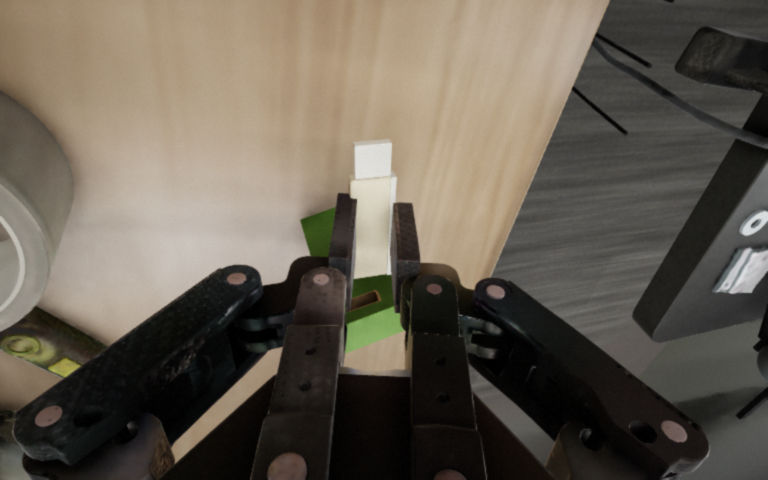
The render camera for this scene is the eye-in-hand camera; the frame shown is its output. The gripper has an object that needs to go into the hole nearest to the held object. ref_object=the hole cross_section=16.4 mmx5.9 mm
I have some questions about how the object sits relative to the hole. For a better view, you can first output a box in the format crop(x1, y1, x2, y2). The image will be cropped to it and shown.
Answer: crop(280, 150, 490, 360)
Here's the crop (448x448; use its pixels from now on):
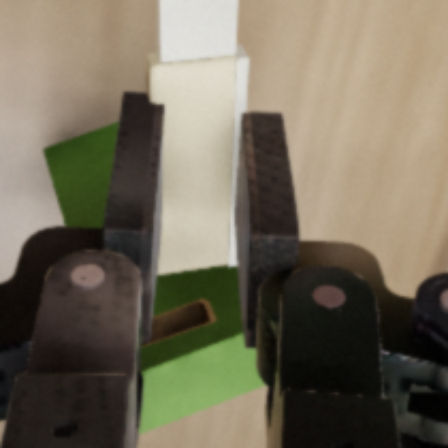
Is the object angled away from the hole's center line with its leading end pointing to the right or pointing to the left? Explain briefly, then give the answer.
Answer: Leading end at x=194, y=263
50 mm back along its center line: x=196, y=18
If it were straight, that would be at x=123, y=40
The difference has a component of 77.7 px to the right
At about 6.7 px/mm, that's 77.7 / 6.7 = 11.6 mm
Its back end leans asin(11.6 / 50) = 13° that way, so its leading end points to the left
Final answer: Left
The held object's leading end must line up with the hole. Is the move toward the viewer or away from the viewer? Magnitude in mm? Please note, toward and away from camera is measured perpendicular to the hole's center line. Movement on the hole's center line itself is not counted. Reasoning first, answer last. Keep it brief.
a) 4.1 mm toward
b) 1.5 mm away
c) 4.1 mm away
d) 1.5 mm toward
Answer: Leading end at x=194, y=263, hole at x=167, y=325
Gap along the axis ≈ 18.4 mm
Pushed straight in, it lands at x=213, y=326
Its miss has a component of 16.0 px toward the viewer
Scale that way ≈ 3.94 px/mm
Offset = 16.0 / 3.94 = 4.1 mm
Final answer: c
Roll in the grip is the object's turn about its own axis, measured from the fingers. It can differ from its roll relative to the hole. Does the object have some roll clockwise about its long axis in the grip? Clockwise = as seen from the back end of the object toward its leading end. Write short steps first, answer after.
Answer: Across its leading end, its midline runs from x=152, y=270 to x=235, y=257
Square in the fingers, that would run from x=151, y=262 to x=236, y=264
So it's rolled about 14° anticlockwise
Final answer: No
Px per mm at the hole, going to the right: 5.1
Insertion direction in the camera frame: [0.19, 0.71, 0.68]
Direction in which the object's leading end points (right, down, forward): [-0.02, 0.78, 0.62]
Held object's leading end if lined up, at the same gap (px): x=144, y=263
